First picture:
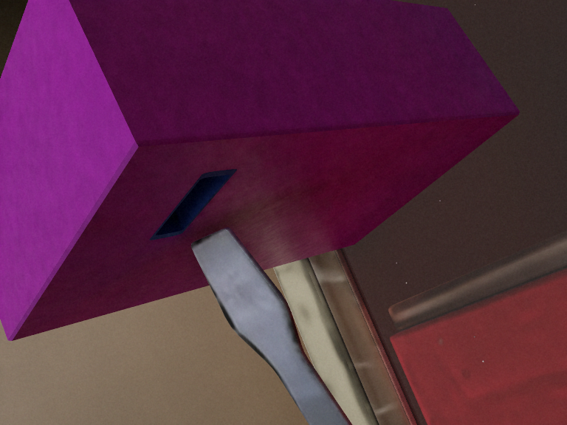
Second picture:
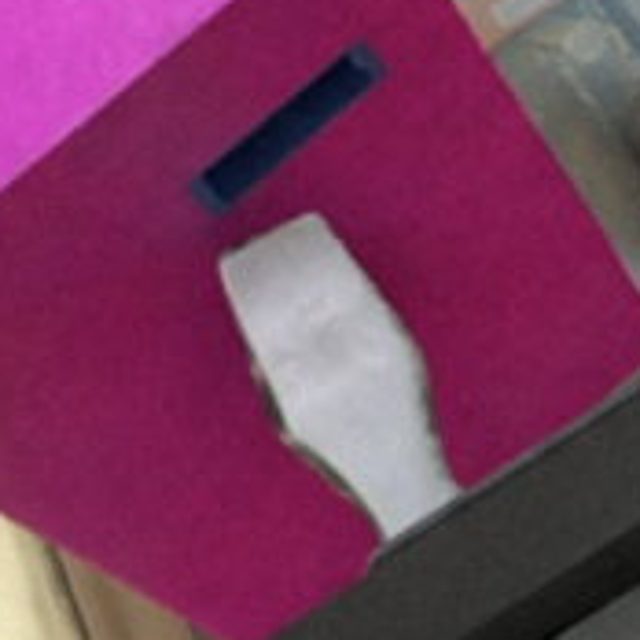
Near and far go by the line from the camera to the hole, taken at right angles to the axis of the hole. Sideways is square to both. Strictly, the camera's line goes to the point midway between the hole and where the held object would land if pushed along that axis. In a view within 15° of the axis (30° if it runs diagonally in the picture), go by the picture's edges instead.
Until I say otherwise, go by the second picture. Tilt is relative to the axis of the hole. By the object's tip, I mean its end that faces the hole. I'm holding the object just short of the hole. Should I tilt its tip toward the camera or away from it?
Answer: Away from the camera.
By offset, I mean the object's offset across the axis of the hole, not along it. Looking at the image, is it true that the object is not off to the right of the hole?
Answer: Yes
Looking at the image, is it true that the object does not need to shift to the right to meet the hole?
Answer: No
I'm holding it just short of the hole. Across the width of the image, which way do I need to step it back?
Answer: To the right.
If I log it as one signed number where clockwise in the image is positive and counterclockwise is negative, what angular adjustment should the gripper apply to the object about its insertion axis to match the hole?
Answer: -6°
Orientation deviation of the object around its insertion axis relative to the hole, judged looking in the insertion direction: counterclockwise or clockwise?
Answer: clockwise
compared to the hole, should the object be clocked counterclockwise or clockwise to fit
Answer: counterclockwise
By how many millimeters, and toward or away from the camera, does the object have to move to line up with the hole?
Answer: 6.8 mm toward the camera.
